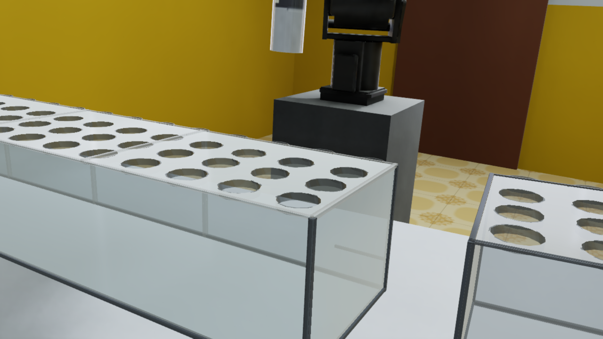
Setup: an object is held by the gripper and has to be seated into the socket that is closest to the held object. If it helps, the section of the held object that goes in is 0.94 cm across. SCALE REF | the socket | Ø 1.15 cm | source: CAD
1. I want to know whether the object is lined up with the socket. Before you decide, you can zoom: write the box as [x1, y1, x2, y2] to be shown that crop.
[160, 0, 390, 230]
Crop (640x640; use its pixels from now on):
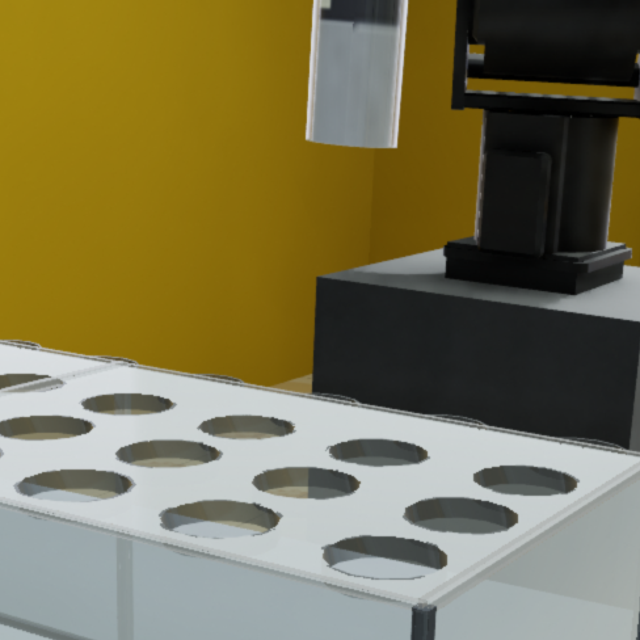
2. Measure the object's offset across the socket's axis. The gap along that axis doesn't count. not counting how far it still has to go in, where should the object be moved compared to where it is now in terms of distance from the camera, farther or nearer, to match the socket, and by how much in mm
nearer, 3.9 mm
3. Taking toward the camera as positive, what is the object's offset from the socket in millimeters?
-3.9 mm
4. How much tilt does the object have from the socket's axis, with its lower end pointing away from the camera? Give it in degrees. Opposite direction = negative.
1
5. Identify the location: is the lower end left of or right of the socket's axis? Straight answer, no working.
right
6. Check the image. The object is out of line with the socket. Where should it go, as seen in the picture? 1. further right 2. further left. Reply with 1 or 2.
2
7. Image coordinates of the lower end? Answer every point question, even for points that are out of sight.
[351, 143]
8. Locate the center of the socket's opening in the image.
[306, 483]
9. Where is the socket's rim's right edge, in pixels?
[361, 485]
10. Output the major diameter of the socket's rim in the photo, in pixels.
108 px
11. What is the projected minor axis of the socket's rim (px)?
32 px
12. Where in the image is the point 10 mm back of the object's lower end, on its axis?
[357, 42]
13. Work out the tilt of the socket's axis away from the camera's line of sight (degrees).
73 degrees
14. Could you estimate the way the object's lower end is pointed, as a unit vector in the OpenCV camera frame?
[-0.08, 0.95, 0.30]
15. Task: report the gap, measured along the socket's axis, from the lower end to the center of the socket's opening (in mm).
35.9 mm
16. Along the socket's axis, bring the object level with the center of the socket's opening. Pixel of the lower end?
[335, 474]
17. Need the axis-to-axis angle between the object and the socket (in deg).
1 degree
